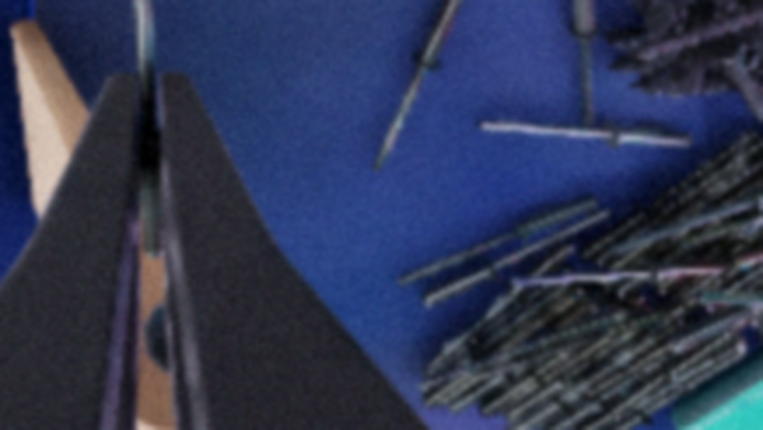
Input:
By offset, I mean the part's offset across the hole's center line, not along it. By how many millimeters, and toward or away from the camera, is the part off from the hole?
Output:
4 mm away from the camera.
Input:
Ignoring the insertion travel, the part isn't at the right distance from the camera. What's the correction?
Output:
Bring it closer to the camera.
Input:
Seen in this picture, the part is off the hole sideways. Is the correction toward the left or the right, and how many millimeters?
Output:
Toward the right, 3 mm
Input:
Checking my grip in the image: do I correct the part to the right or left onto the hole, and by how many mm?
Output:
Right, 3 mm
